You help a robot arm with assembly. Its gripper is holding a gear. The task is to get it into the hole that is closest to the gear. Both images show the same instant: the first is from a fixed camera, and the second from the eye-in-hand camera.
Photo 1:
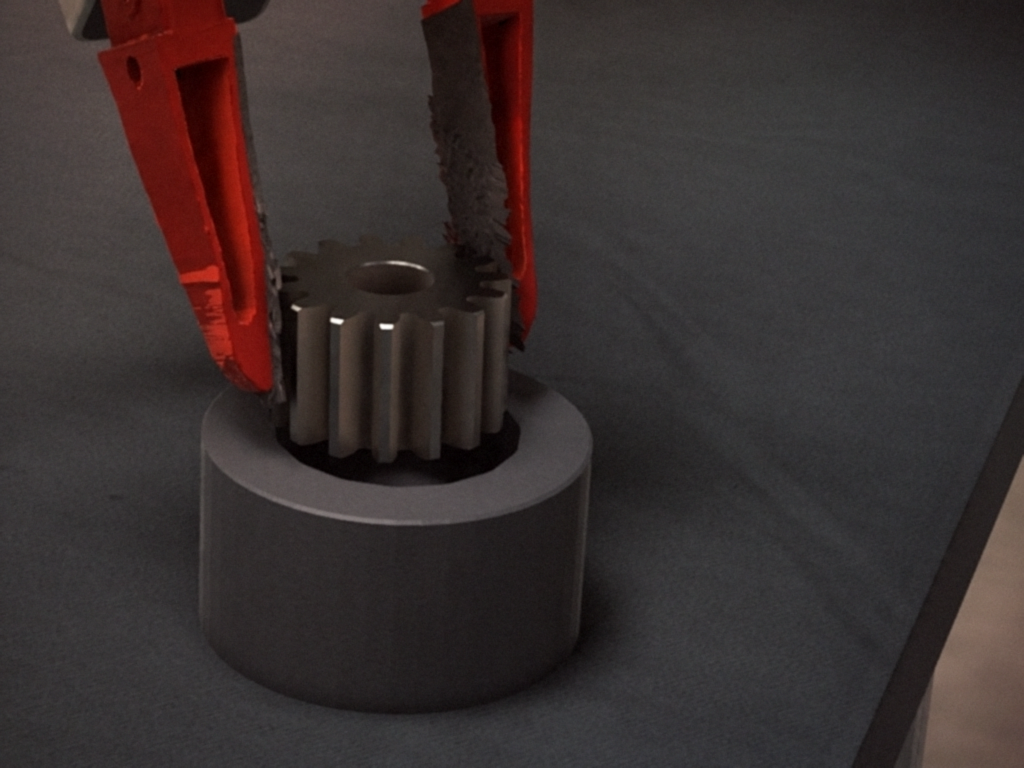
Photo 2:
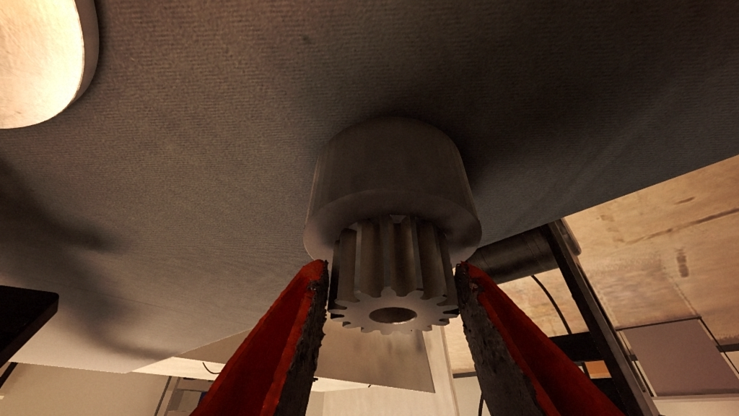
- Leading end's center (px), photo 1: (386, 411)
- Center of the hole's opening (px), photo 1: (397, 429)
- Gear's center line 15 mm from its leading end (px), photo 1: (388, 333)
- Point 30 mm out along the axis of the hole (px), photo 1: (404, 273)
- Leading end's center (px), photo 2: (390, 248)
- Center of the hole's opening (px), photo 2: (390, 247)
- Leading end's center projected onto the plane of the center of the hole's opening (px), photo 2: (390, 243)
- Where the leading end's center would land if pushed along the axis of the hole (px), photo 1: (386, 422)
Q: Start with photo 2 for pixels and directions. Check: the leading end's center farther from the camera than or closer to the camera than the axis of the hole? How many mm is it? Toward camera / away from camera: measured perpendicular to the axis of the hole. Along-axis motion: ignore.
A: 3.4 mm closer
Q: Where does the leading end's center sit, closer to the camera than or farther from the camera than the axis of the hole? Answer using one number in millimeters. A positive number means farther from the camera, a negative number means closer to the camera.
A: -3.4
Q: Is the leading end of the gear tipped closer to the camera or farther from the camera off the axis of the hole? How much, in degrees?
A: 2° farther
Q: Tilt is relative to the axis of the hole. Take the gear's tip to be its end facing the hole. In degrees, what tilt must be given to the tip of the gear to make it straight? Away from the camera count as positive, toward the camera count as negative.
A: -2°
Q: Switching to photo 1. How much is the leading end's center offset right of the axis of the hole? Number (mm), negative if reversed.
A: -2.1
